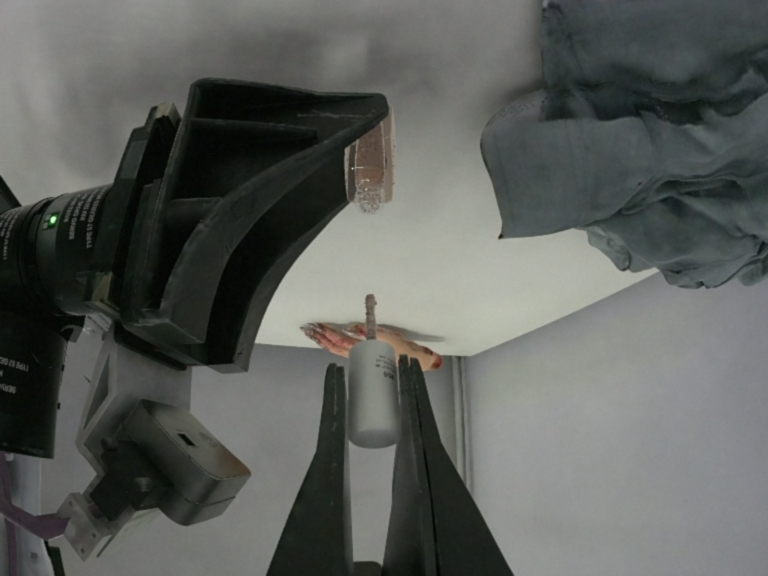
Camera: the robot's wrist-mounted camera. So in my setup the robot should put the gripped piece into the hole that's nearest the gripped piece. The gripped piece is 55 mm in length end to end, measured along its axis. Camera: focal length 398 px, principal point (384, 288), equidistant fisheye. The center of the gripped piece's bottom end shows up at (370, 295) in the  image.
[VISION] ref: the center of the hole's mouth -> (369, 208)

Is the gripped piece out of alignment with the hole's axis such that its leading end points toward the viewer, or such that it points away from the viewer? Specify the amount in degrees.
Away, 24°
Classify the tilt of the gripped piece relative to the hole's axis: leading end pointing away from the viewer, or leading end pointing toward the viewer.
Away
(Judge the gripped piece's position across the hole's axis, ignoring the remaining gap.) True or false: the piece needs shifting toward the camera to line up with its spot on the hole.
True
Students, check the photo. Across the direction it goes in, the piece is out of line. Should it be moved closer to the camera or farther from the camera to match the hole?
Closer
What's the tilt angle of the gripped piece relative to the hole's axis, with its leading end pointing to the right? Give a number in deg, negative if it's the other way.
-1
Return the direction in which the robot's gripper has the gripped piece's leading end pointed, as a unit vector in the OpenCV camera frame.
[-0.05, -0.70, 0.71]
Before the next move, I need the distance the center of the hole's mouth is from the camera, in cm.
15.5 cm
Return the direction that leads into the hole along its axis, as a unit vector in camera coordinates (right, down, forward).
[-0.02, -0.93, 0.37]
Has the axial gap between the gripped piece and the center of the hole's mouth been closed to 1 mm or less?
No
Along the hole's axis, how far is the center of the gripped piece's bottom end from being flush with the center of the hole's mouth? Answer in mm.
35.2 mm
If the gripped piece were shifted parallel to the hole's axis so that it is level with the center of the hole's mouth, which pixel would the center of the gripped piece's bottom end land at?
(369, 211)
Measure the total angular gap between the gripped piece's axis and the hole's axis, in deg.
24°
